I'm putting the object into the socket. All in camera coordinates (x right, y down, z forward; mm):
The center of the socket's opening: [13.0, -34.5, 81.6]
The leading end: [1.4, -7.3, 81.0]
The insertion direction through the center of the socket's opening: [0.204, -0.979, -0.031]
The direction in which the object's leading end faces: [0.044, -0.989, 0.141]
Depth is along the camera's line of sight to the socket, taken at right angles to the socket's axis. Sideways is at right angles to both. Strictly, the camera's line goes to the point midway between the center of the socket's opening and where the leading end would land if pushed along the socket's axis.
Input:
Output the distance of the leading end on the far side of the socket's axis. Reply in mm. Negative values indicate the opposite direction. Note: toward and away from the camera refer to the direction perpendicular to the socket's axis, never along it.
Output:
-1.7
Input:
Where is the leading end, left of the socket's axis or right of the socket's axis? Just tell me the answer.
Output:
Left
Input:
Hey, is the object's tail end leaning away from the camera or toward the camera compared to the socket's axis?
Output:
Toward
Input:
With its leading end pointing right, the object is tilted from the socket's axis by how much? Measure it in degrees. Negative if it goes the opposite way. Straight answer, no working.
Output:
-9
